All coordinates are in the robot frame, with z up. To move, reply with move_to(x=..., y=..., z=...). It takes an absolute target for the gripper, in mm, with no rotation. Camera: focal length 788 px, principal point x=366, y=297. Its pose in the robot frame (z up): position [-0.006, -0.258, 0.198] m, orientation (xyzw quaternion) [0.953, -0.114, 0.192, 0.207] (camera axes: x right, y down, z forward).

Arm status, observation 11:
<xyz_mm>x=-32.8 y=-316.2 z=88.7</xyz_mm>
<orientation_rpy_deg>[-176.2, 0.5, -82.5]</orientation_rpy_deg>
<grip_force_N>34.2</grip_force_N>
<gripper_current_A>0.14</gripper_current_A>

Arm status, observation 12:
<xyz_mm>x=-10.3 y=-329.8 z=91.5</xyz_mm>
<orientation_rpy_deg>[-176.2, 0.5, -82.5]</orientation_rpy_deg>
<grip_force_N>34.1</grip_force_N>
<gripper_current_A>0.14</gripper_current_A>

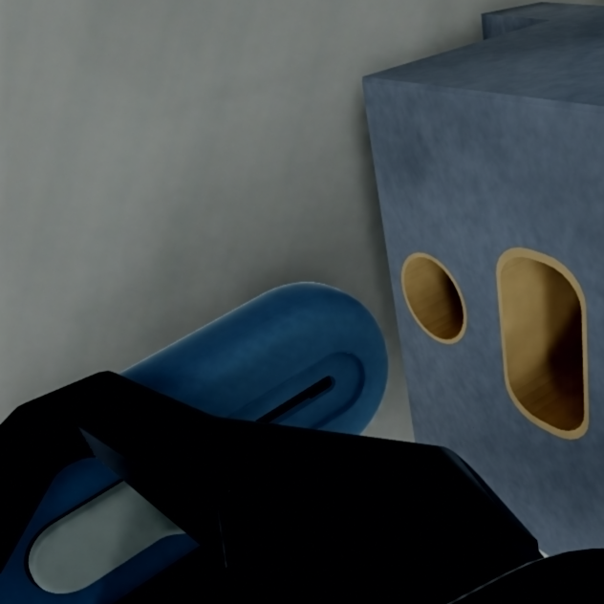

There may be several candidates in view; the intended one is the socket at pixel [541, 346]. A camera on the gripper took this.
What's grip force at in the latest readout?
34.1 N
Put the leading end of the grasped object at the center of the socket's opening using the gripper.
move_to(x=21.5, y=-343.2, z=94.5)
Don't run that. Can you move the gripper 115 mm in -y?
move_to(x=-10.3, y=-444.8, z=91.5)
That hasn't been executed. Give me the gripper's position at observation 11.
x=-32.8 y=-316.2 z=88.7
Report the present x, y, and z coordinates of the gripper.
x=-10.3 y=-329.8 z=91.5
